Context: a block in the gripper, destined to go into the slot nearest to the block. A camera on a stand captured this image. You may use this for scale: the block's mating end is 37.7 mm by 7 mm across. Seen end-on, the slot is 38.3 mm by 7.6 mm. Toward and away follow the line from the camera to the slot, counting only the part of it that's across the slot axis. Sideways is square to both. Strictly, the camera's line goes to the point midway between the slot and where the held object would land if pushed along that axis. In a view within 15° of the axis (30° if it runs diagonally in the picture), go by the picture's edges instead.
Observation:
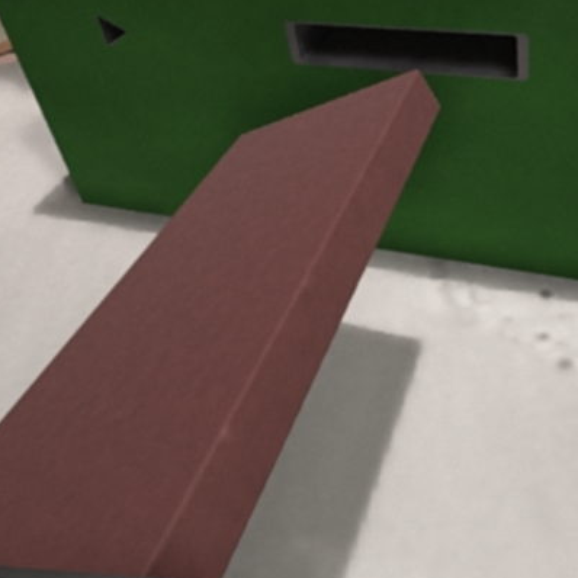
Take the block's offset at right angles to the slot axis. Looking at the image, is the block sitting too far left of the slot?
Yes

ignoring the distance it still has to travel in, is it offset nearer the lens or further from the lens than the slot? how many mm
further from the lens, 7.1 mm

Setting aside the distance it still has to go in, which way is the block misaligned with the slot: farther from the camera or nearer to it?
Farther

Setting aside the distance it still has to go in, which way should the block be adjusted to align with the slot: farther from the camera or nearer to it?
Nearer

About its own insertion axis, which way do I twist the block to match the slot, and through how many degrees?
Clockwise, through 25 degrees.

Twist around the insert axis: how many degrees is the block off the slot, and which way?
25°, counterclockwise
